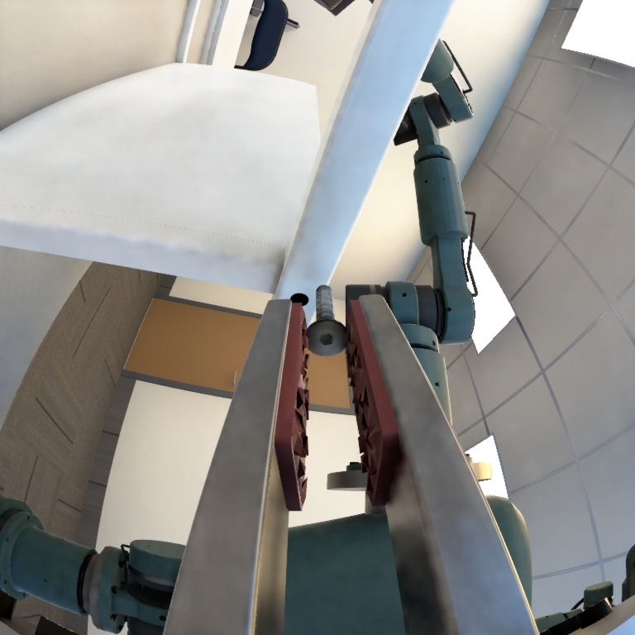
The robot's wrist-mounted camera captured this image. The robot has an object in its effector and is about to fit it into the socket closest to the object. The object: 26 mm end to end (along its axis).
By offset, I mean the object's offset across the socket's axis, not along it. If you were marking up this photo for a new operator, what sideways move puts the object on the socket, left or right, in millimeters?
Left, 8 mm
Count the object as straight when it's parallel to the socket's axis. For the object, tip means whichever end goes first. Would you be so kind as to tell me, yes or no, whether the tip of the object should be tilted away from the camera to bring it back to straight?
No
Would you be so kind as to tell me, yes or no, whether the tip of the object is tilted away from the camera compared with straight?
Yes
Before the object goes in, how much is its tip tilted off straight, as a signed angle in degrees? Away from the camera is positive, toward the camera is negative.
+18°
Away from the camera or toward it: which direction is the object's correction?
Away from the camera.
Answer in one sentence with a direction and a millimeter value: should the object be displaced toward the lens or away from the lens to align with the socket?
It should be displaced 11 mm away from the lens.
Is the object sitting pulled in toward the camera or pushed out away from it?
Pulled in toward the camera, 11 mm.
